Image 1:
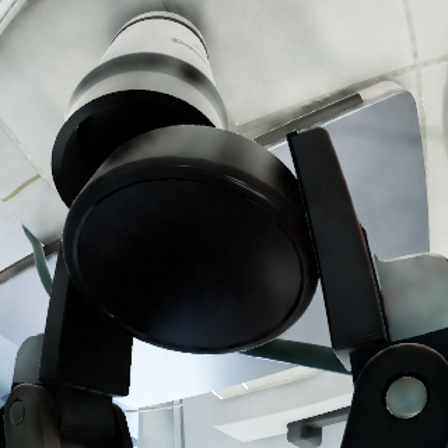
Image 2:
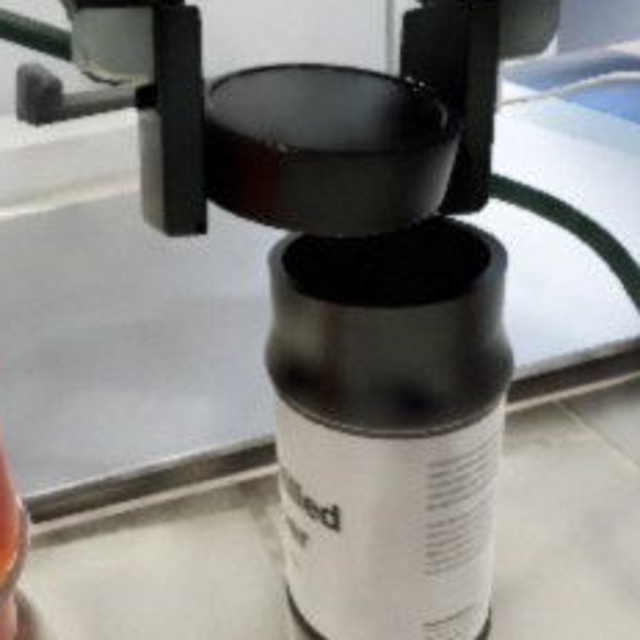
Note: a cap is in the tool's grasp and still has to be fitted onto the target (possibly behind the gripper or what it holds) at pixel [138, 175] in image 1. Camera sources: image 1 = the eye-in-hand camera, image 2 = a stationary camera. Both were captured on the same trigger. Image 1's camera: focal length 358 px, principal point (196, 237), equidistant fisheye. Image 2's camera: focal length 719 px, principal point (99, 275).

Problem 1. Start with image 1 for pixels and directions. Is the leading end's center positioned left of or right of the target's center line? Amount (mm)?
12.4 mm right

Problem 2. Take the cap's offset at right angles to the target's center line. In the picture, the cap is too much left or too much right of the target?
Too much right

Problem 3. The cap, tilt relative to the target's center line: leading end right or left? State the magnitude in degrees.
11.2° right

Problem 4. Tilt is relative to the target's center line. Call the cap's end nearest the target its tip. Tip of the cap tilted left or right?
Right

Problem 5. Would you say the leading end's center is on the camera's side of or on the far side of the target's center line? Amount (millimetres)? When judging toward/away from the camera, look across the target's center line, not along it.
3.6 mm to the far side

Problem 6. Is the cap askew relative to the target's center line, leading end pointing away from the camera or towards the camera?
away

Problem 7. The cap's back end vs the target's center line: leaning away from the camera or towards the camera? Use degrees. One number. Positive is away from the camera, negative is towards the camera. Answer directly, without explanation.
-4.3
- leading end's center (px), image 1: (196, 233)
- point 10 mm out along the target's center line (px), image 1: (134, 204)
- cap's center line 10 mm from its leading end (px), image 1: (187, 267)
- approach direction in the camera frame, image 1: [-0.04, -0.69, 0.72]
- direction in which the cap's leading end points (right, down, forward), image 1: [0.15, -0.62, 0.77]
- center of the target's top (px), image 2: (381, 252)
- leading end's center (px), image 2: (311, 174)
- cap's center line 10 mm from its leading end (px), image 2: (319, 123)
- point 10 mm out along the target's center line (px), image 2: (381, 201)
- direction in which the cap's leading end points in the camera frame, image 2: [0.02, 0.83, 0.56]
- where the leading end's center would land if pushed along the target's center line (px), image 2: (314, 243)
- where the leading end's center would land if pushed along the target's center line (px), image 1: (193, 191)
